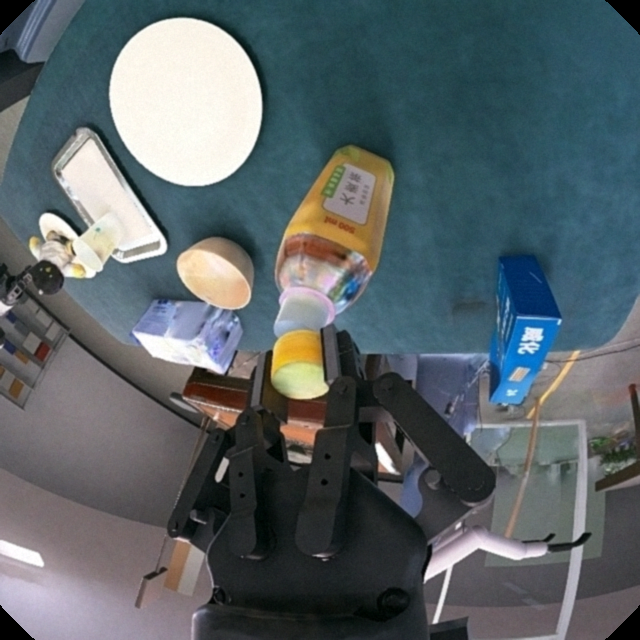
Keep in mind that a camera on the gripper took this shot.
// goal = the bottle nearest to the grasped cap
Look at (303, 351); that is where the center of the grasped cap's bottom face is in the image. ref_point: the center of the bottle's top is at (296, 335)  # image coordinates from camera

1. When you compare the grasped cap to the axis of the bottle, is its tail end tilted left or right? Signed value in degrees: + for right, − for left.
13
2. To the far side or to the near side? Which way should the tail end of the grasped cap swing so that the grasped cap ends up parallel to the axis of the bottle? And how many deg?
Far side, 18°
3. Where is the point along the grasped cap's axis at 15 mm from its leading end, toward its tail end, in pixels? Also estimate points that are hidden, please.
(303, 373)
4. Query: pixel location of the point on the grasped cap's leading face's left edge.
(274, 346)
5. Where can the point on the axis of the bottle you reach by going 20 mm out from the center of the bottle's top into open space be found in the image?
(285, 367)
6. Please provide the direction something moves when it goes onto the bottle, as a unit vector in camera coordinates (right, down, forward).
[0.25, -0.78, 0.57]
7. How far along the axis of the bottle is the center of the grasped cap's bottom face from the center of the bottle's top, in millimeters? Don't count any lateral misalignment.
7.2 mm
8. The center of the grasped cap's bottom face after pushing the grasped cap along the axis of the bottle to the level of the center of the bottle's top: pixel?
(307, 340)
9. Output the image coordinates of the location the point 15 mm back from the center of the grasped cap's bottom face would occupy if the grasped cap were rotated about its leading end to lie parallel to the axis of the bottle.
(295, 376)
